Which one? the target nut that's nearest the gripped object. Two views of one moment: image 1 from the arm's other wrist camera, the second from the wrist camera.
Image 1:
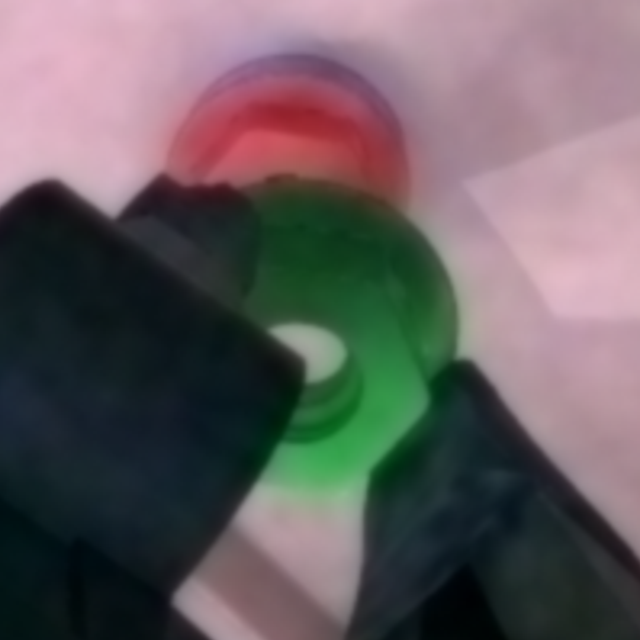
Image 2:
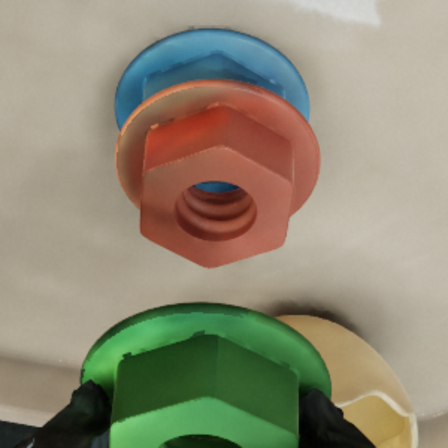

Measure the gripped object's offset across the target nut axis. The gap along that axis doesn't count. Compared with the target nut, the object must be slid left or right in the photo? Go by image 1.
Left

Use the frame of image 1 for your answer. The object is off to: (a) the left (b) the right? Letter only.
b

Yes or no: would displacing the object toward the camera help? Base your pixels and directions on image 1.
No

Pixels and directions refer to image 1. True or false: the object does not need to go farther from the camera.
False

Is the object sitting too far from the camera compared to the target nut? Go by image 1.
No
